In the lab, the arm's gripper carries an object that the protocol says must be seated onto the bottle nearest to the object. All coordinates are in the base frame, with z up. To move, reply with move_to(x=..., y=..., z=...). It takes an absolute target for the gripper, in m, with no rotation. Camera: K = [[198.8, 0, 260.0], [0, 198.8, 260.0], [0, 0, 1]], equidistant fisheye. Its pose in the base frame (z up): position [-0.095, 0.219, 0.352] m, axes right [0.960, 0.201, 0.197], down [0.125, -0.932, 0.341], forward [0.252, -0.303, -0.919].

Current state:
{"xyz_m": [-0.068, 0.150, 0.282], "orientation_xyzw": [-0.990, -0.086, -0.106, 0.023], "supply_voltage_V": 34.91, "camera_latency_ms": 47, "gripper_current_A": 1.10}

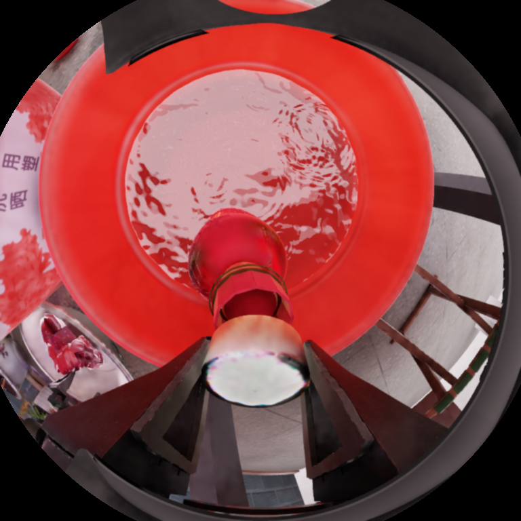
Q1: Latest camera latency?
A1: 47 ms
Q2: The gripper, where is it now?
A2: [-0.068, 0.150, 0.282]
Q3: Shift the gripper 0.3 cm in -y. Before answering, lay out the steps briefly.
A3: Now at [-0.068, 0.150, 0.282]
Move by [0.000, -0.003, 0.000]
x: -0.068 + 0.000 = -0.068
y: 0.150 - 0.003 = 0.147
z: 0.282 + 0.000 = 0.282
Final answer: move_to(x=-0.068, y=0.147, z=0.282)
